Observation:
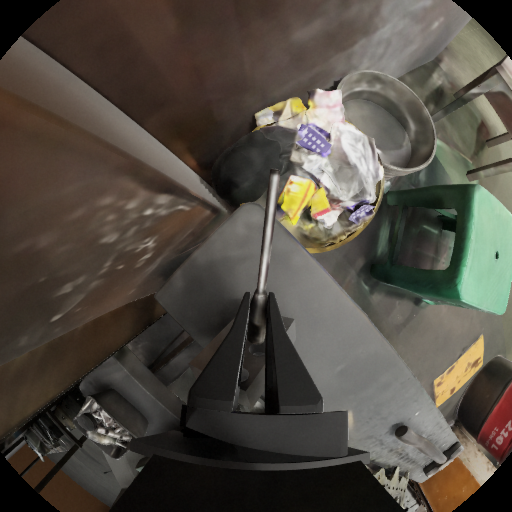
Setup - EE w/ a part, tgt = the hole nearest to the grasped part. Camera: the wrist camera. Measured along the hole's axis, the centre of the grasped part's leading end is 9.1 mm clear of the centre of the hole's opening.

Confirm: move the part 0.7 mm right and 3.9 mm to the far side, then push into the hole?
No. That move goes the wrong way. Tilt the part's rear end 12 degrees left and 9 degrees to the far side, pivoting on its leading end. Move the part 0.7 mm right and 3.9 mm to the near side. Then guide it straight in.
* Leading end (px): (255, 338)
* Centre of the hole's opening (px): (258, 349)
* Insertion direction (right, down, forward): [0.13, 0.91, 0.38]
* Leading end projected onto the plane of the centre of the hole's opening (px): (256, 346)
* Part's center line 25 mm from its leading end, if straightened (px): (250, 313)
